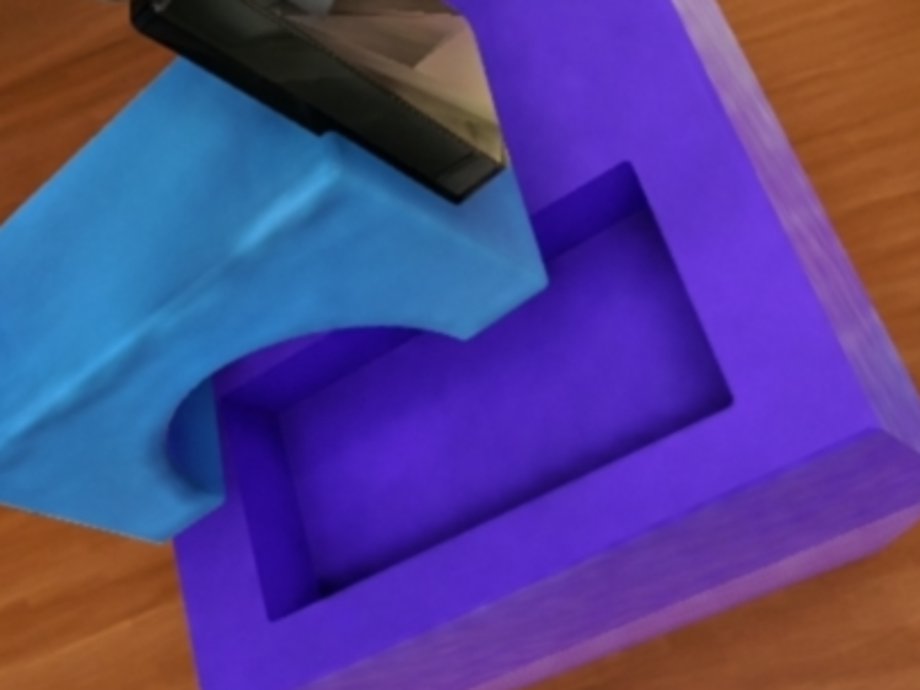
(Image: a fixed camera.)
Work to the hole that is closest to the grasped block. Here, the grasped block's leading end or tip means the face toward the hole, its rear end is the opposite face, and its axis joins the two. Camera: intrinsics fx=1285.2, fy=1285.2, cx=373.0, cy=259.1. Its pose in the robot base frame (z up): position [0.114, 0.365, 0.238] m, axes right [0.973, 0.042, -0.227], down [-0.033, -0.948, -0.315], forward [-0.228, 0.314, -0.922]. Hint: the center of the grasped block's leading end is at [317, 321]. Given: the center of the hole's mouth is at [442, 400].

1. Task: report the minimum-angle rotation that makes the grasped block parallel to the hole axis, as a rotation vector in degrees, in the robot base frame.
[5, 9, 2]
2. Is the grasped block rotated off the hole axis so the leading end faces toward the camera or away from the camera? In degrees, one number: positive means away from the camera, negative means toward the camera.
-11
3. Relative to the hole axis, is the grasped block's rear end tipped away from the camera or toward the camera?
Away
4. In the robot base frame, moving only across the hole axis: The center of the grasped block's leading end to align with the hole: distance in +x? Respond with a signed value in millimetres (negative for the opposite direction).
9.5
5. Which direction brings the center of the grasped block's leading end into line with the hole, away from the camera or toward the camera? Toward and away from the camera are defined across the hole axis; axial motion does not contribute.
Toward
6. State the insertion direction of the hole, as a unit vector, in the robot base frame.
[0.37, 0.00, -0.93]
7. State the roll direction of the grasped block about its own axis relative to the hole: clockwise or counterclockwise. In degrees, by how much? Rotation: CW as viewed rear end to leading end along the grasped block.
Counterclockwise, 1°
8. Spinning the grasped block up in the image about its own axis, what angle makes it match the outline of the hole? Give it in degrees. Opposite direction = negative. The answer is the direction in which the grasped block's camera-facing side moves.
-1
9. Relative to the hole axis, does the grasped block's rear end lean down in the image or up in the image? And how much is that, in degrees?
Up, 1°
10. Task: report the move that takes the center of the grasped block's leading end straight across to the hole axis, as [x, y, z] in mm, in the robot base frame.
[9.5, -7.9, 3.8]
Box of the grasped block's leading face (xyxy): [146, 76, 553, 548]
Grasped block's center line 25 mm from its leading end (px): [141, 245]
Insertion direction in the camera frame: [0.57, 0.28, 0.77]
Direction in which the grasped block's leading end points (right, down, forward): [0.69, 0.34, 0.64]
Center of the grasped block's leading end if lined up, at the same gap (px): [389, 380]
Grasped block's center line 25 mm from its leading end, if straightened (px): [165, 260]
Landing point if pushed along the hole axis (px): [372, 343]
